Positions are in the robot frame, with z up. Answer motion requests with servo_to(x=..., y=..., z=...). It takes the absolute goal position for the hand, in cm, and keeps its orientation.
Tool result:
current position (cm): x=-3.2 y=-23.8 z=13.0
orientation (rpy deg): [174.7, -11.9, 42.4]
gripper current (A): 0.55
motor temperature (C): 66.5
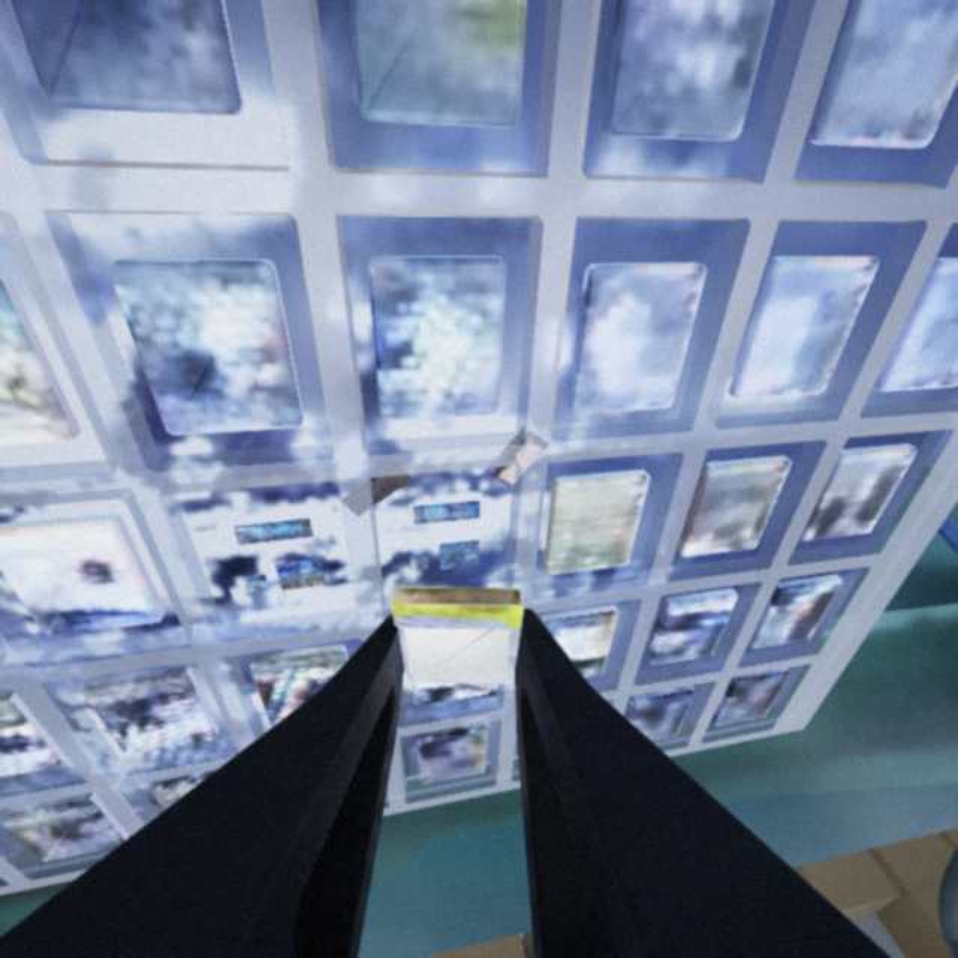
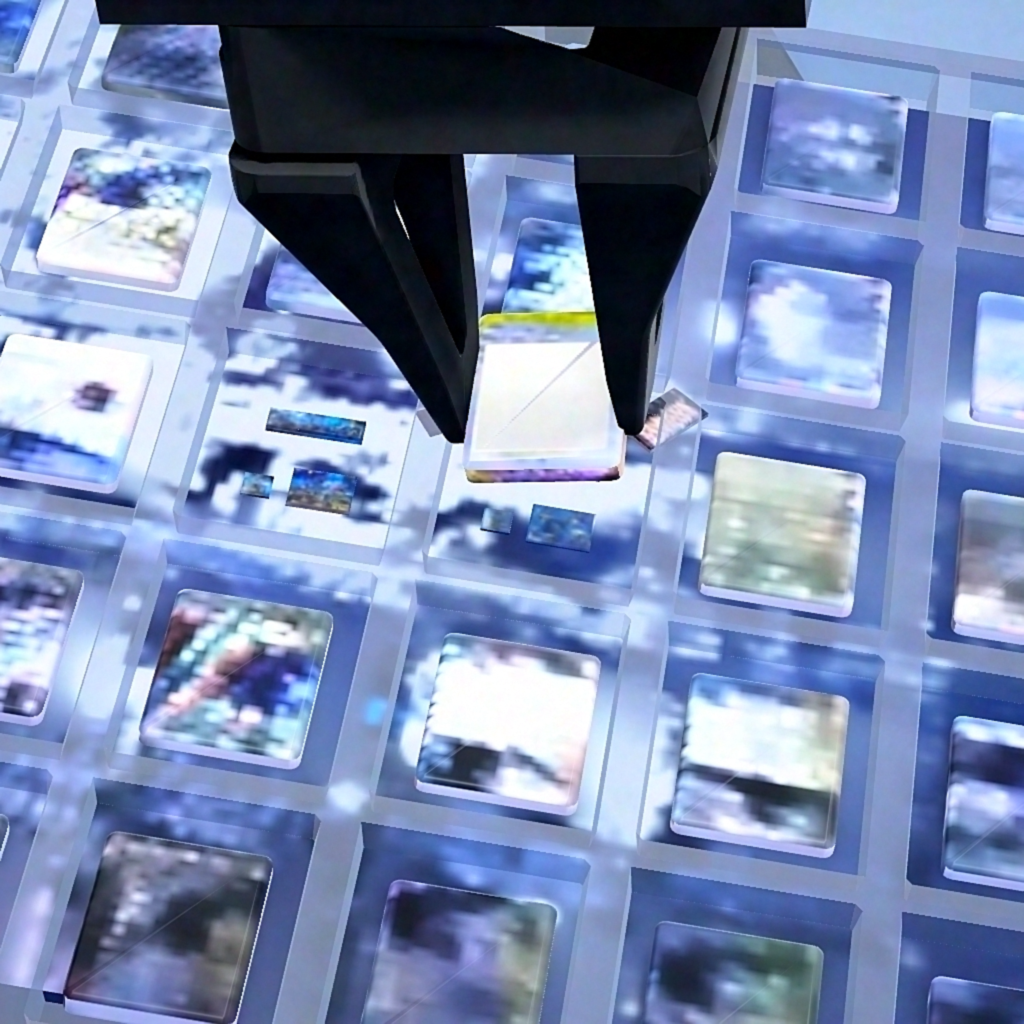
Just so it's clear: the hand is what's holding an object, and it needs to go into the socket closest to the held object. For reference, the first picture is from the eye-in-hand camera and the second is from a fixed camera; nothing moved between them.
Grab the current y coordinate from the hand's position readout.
-23.8

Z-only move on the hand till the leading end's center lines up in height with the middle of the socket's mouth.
servo_to(x=-3.2, y=-23.8, z=10.8)

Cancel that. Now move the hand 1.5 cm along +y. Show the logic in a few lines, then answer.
Now at x=-3.2 y=-23.8 z=13.0
Move by x=0.0 y=1.5 z=0.0
x: -3.2 + 0.0 = -3.2
y: -23.8 + 1.5 = -22.3
z: 13.0 + 0.0 = 13.0
=> servo_to(x=-3.2, y=-22.3, z=13.0)
